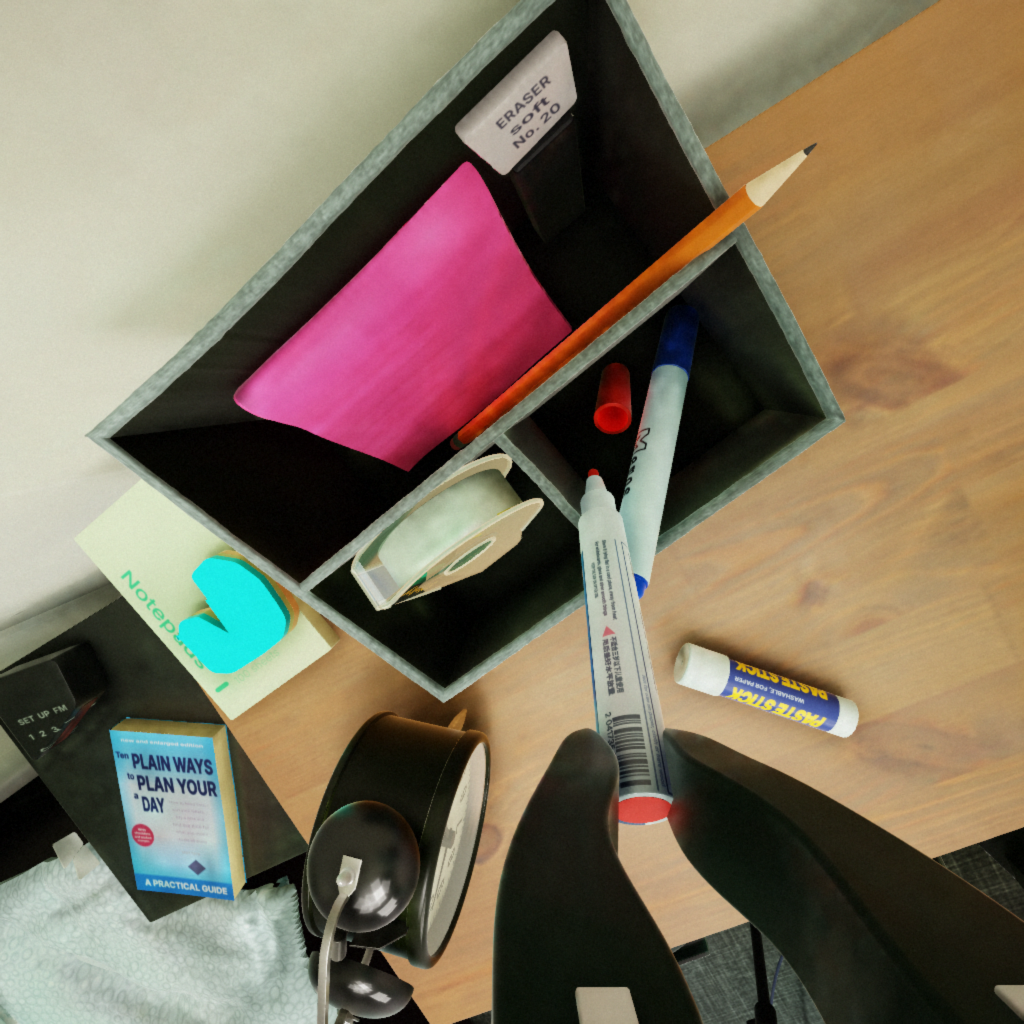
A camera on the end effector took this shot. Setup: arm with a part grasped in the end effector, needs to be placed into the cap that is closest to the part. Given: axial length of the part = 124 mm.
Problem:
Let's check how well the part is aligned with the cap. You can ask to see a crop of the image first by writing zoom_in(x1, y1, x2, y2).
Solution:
zoom_in(520, 370, 670, 520)
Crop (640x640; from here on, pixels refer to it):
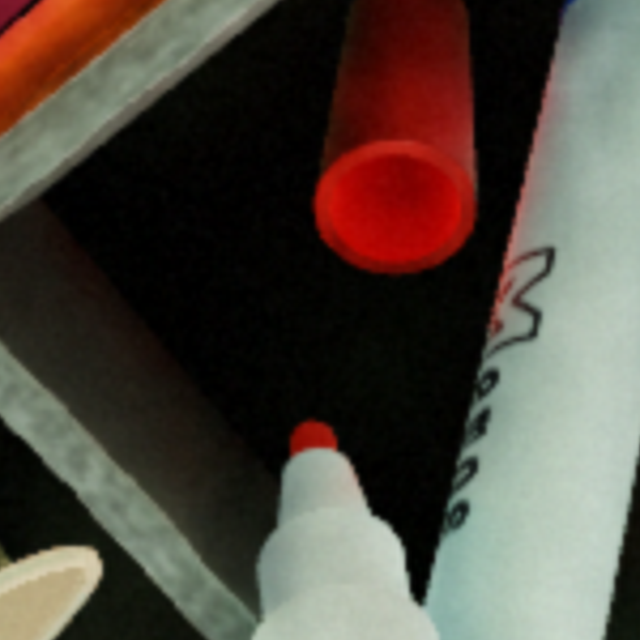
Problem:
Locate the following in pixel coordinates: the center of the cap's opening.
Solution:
x=395, y=209
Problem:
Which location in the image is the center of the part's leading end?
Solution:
x=311, y=434
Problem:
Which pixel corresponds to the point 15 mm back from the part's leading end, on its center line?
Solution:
x=327, y=541
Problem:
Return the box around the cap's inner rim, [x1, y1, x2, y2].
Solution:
[330, 154, 460, 262]
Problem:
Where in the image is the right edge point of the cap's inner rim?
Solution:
x=460, y=213
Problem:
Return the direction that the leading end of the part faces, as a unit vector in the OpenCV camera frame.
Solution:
[0.02, -0.65, 0.76]
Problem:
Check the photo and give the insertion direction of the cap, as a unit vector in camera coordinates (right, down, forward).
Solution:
[0.16, -0.67, 0.72]
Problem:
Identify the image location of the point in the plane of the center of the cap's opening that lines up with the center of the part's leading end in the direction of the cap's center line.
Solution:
x=330, y=243
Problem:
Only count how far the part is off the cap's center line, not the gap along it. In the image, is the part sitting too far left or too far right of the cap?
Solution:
Left
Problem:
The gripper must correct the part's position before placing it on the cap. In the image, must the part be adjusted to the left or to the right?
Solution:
To the right
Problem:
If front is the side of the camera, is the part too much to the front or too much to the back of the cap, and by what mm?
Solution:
Too much to the back, 4.4 mm.
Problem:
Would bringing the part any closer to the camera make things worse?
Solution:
No
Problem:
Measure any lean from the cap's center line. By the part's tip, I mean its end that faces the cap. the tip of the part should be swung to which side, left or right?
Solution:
right
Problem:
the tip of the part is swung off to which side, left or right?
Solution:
left
